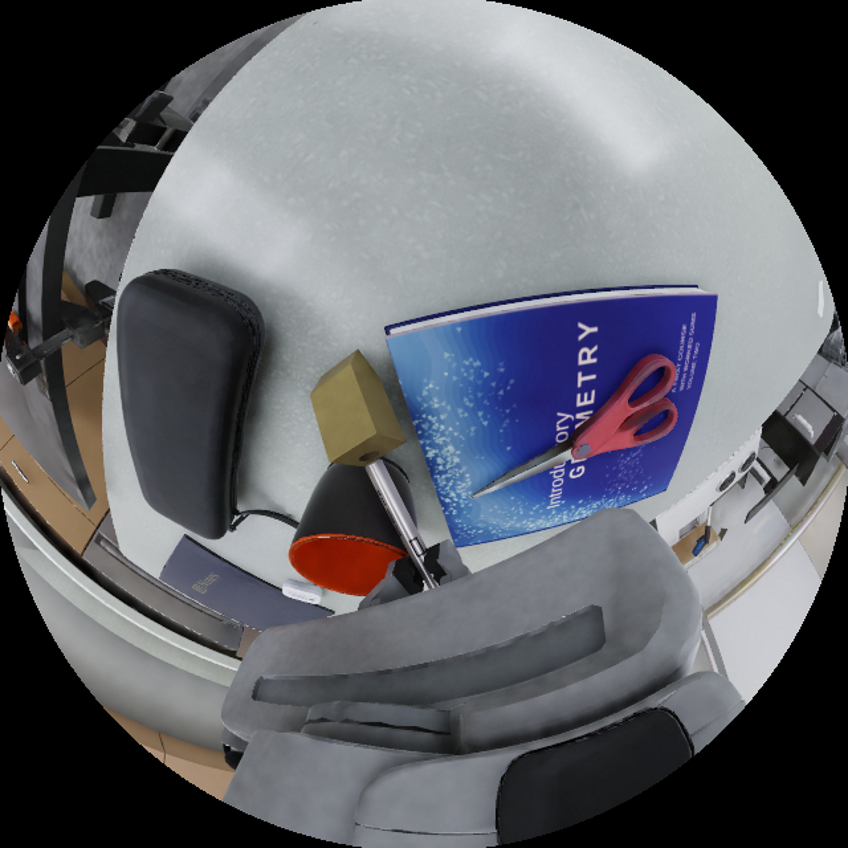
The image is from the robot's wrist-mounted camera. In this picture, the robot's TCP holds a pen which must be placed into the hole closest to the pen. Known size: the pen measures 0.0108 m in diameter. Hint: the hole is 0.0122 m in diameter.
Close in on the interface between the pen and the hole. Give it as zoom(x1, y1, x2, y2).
zoom(300, 410, 440, 550)
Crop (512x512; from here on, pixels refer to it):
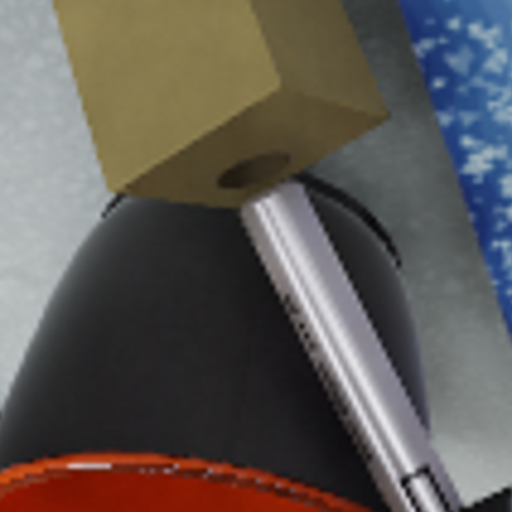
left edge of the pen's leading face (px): (237, 208)
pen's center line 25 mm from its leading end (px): (338, 336)
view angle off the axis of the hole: 71 degrees
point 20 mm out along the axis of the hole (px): (300, 289)
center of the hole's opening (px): (254, 170)
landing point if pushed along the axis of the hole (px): (262, 178)
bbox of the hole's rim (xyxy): [217, 152, 291, 188]
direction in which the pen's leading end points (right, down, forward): [-0.45, -0.87, 0.18]

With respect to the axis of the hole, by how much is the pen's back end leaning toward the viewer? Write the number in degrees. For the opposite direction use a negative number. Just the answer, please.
-10
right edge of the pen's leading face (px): (298, 179)
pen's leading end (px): (268, 193)

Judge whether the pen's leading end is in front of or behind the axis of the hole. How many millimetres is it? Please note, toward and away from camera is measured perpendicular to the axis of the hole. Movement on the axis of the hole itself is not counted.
Unclear from this view: somewhere between 0.0 mm and 11.0 mm behind. I'd look again from closer, or from another side.
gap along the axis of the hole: 2.8 mm
